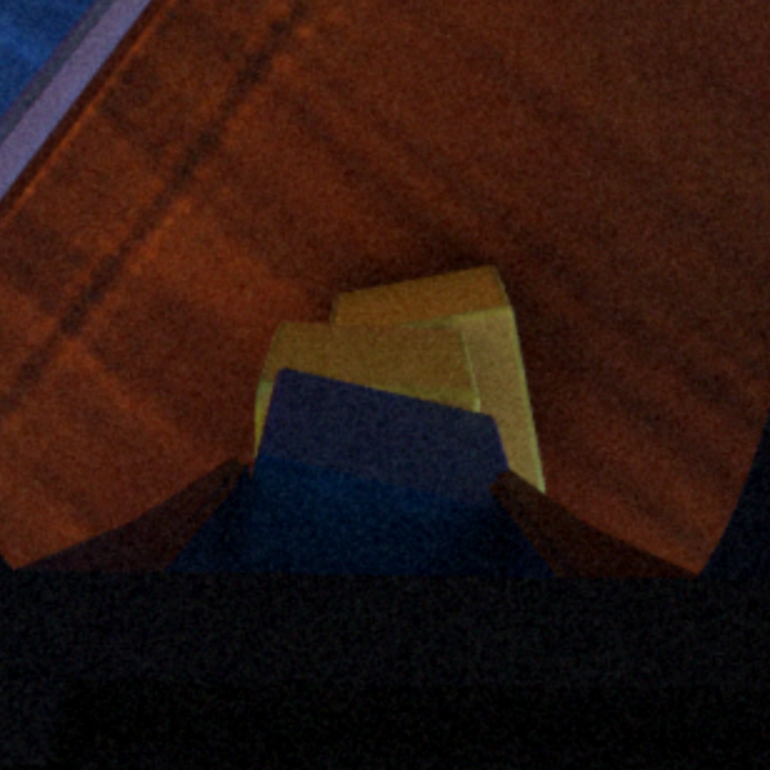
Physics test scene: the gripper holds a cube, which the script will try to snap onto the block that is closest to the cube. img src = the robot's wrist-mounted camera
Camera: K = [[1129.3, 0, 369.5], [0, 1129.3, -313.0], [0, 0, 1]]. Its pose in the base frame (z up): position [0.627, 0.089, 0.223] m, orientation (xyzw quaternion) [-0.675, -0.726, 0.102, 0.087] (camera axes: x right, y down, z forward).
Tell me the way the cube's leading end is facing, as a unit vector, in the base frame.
[-0.01, -0.01, -1.00]
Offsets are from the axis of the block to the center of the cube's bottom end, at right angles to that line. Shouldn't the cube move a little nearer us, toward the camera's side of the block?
No
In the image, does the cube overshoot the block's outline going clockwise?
Yes.
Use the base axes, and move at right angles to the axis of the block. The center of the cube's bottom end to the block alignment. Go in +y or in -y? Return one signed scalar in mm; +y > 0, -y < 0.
0.4
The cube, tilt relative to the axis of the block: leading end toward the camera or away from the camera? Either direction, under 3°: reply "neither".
neither
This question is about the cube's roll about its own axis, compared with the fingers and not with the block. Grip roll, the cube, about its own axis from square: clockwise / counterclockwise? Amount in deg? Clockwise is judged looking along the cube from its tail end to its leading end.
11° clockwise
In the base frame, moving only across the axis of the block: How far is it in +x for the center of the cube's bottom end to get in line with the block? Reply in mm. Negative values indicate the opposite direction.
0.6
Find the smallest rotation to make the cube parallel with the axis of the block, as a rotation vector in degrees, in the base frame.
[1, -1, 0]
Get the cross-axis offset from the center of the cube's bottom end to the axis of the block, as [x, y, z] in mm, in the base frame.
[0.6, 0.4, 0.0]
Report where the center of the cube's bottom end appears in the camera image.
[363, 519]
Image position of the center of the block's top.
[366, 522]
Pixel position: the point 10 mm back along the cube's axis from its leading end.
[363, 558]
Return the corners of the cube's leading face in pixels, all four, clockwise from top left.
[278, 363], [497, 414], [455, 684], [225, 627]
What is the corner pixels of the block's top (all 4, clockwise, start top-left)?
[255, 382], [479, 385], [484, 672], [246, 669]
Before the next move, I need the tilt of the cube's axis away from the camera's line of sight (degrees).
22
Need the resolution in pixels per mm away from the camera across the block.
9.2
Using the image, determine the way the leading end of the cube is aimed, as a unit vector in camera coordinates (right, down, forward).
[0.00, 0.25, 0.97]
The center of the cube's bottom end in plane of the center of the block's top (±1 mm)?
yes
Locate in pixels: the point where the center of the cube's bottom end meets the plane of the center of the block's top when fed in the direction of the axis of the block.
[363, 517]
